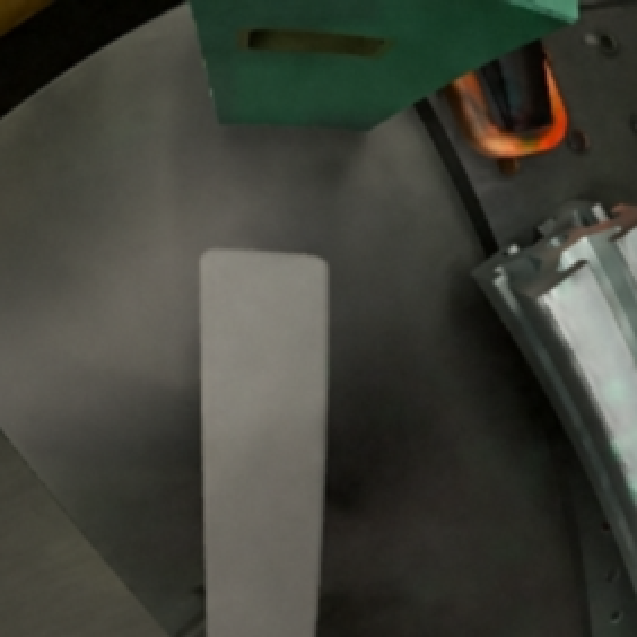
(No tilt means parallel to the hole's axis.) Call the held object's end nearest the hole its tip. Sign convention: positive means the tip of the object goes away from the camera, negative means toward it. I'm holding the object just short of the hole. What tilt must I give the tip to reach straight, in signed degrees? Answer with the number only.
-15
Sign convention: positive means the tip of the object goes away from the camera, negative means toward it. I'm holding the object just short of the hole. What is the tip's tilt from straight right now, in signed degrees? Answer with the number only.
15
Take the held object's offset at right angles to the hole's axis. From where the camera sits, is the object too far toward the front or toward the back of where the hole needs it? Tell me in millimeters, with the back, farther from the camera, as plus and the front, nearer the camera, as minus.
-7.3 mm
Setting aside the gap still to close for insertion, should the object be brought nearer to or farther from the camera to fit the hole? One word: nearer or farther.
farther
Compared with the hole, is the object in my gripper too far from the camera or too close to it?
It's too close to the camera.
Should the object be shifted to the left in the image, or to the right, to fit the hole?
It should be shifted to the right.
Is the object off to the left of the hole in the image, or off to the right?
It's off to the left.
